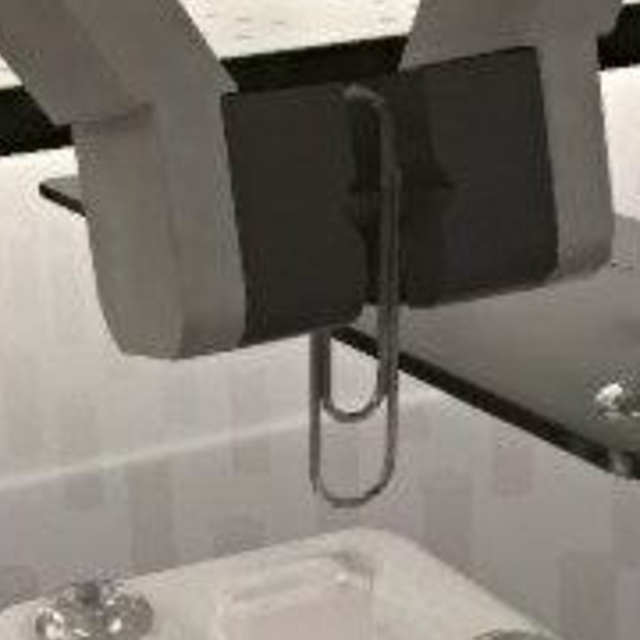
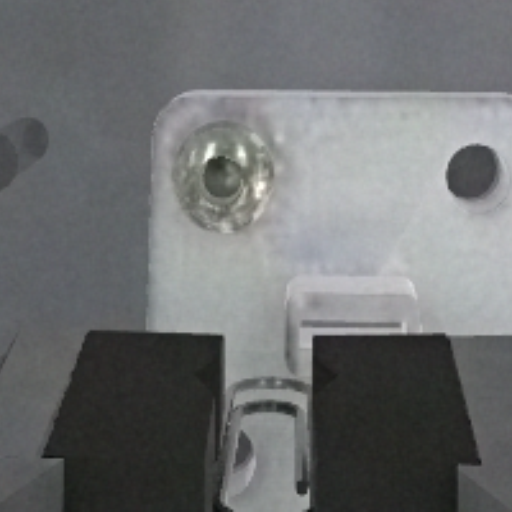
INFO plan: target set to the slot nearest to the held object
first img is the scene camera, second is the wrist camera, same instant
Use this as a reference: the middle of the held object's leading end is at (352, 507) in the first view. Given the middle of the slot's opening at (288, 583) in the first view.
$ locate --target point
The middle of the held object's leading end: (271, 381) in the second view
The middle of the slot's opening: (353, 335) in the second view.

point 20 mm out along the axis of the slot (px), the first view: (277, 341)
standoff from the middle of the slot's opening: 4 mm
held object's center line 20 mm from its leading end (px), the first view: (355, 276)
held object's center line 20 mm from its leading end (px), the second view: (265, 451)
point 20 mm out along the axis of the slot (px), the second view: (363, 424)
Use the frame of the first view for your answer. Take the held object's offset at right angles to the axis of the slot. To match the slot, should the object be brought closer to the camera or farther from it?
Closer
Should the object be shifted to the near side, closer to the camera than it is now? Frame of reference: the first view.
Yes
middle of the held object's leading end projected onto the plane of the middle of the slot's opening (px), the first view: (354, 553)
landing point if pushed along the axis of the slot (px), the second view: (273, 365)
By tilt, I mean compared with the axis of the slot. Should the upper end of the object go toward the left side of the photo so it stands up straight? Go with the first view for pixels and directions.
Yes
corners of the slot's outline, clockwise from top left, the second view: (300, 321), (406, 322), (407, 350), (300, 348)
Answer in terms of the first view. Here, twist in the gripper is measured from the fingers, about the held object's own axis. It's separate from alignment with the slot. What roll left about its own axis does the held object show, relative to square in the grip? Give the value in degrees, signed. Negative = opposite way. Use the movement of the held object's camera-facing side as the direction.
-0.4
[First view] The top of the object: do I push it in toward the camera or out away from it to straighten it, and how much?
Out away from the camera, 5.8 degrees
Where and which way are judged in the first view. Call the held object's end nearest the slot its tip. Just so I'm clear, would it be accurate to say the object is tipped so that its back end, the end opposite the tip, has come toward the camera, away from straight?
Yes
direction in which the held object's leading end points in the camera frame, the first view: [0.06, 0.91, 0.41]
